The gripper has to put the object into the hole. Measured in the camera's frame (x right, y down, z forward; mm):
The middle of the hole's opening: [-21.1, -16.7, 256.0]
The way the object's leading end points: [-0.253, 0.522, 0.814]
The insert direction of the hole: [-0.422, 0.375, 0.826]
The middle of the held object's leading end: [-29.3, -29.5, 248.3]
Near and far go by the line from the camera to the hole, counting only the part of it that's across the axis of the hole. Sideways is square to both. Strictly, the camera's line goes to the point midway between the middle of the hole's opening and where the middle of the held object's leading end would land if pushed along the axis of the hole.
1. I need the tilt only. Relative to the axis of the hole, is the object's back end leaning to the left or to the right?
Left
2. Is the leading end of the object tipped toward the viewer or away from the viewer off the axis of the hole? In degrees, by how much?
2° toward
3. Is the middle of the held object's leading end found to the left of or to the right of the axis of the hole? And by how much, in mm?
15 mm left
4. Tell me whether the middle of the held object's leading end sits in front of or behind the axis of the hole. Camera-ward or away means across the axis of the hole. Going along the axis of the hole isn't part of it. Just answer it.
Behind
